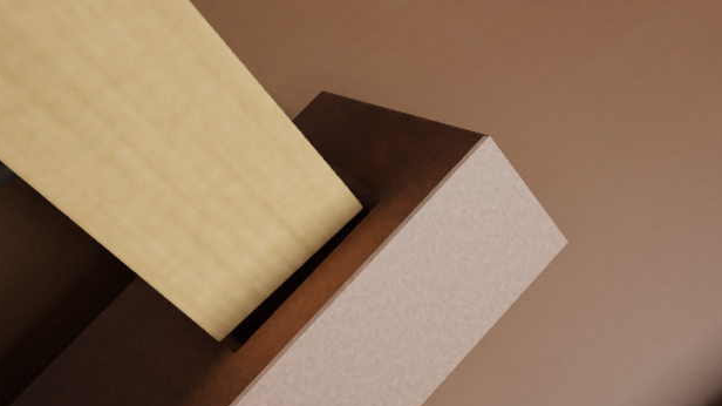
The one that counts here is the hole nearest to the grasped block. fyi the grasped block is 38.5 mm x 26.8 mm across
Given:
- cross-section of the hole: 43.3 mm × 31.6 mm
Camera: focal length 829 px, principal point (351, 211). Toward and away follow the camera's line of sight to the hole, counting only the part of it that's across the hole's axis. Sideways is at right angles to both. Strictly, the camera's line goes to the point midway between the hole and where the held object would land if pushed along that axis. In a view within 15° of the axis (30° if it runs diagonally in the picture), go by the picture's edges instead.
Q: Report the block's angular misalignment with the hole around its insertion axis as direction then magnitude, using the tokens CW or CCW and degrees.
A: CW 6.1

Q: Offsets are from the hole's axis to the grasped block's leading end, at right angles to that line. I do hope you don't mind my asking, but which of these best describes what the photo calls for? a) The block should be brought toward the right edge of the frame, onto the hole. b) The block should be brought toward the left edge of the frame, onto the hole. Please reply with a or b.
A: a

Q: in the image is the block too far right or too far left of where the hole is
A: too far left

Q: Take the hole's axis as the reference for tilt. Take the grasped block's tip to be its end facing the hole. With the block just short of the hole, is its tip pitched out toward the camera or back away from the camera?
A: Back away from the camera

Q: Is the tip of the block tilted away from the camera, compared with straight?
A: Yes

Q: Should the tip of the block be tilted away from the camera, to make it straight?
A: No
